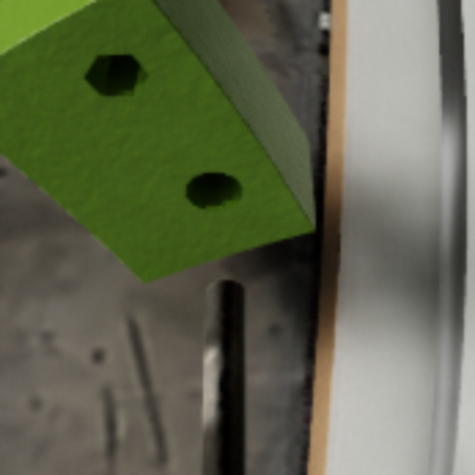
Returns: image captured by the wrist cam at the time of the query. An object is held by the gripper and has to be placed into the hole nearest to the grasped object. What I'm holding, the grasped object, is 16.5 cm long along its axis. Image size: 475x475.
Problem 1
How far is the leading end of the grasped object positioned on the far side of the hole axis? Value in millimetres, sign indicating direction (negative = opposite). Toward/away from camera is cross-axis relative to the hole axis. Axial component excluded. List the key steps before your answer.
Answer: Leading end at [225, 291], hole at [214, 191]
Gap along the axis ≈ 21.1 mm
Pushed straight in, it lands at [227, 214]
Its miss has a component of 22.7 px further from the camera
Scale that way ≈ 3.67 px/mm
Offset = 22.7 / 3.67 = 6.2 mm
So: +6.2
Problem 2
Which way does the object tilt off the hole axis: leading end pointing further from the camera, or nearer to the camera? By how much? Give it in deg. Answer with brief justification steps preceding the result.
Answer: If it were straight, the object would be seen about 49° from end-on
It's seen about 51° from end-on
Its back end leans 51 - 49 = 2° further from the camera, so its leading end points nearer to the camera
So: Nearer, 2 deg
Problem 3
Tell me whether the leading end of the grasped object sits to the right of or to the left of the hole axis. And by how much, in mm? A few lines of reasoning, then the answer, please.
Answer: Leading end at [225, 291], hole at [214, 191]
Gap along the axis ≈ 21.1 mm
Pushed straight in, it lands at [227, 214]
Its miss has a component of 13.8 px to the right
Scale that way ≈ 5.5 px/mm
Offset = 13.8 / 5.5 = 2.5 mm
So: Right, 2.5 mm
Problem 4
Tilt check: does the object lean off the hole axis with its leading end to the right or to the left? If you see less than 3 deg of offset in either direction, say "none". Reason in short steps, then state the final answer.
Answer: Leading end at [225, 291]
30 mm back along its center line: [223, 434]
If it were straight, that would be at [222, 431]
The difference has a component of 1.6 px to the right
At about 6.43 px/mm, that's 1.6 / 6.43 = 0.2 mm
Its back end leans asin(0.2 / 30) = 0° that way
So: none
